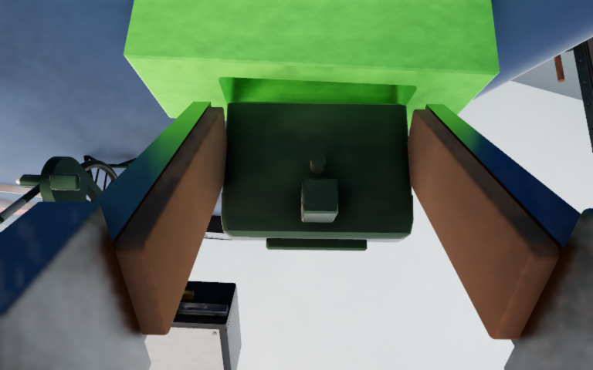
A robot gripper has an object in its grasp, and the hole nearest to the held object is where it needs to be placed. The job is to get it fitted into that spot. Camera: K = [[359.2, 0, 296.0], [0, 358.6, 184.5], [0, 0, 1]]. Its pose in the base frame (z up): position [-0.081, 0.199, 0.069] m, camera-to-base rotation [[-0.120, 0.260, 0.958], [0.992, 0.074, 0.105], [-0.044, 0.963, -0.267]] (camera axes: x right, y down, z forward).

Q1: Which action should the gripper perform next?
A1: It's lined up and straight, so push it straight in.
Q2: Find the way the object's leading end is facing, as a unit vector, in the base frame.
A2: [0.03, -0.03, -1.00]
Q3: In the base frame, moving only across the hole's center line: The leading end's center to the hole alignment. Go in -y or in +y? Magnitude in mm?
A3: 0.1 mm -y
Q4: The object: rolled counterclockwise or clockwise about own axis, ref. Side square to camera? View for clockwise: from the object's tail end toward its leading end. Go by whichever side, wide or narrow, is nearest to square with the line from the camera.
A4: Clockwise
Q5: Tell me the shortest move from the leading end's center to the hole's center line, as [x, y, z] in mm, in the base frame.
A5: [-0.2, -0.1, 0.0]
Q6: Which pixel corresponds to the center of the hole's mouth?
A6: (315,100)
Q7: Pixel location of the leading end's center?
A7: (315,114)
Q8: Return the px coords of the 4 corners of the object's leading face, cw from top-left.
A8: (226,99), (407,102), (392,127), (235,125)
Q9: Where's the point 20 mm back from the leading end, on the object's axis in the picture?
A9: (315,191)
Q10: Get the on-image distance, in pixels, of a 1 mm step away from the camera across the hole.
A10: 2.0
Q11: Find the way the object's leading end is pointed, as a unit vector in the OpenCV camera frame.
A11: [0.01, -0.96, 0.29]
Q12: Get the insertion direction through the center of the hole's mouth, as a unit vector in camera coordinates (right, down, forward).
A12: [0.04, -0.96, 0.27]
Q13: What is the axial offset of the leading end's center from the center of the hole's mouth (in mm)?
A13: 4.0
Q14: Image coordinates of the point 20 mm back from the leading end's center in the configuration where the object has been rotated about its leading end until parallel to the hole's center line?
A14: (313,191)
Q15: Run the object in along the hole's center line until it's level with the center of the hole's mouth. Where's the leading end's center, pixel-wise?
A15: (315,100)
